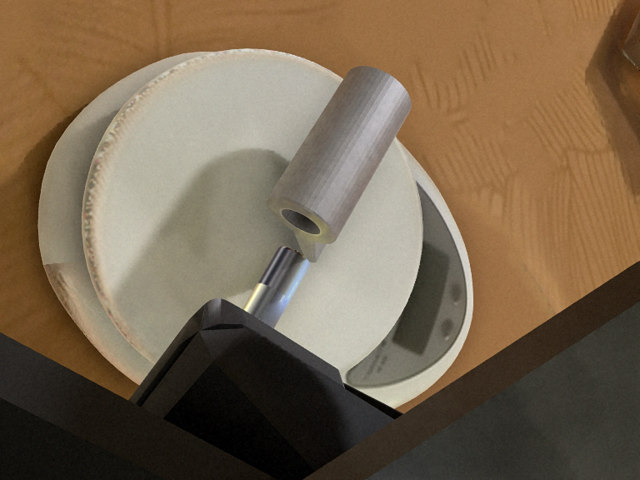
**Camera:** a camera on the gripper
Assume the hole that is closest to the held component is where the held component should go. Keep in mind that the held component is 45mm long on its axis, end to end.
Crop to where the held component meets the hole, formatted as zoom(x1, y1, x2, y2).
zoom(200, 200, 390, 390)
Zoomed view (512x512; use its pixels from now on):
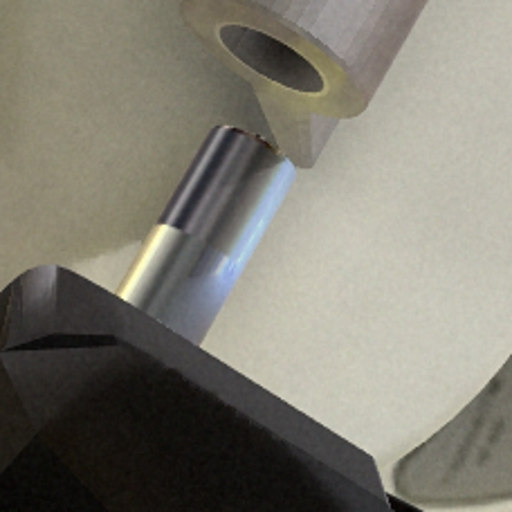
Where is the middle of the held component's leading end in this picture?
(259, 140)
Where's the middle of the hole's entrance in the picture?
(270, 58)
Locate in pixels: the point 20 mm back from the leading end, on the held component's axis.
(159, 311)
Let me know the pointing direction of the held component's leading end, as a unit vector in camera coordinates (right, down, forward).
[0.47, -0.83, 0.31]
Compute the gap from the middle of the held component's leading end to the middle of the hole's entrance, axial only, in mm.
5.4 mm
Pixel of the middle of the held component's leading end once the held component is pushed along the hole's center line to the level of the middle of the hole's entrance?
(285, 96)
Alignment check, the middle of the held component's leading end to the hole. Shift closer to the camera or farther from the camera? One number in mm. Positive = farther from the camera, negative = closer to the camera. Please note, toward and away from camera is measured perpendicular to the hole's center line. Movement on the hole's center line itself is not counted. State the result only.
-8.2
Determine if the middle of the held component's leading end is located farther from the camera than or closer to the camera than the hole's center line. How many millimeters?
farther, 8.2 mm
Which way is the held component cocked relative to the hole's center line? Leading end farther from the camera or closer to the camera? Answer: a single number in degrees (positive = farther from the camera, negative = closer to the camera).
+1
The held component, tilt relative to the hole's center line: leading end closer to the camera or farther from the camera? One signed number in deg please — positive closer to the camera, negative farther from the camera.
-1
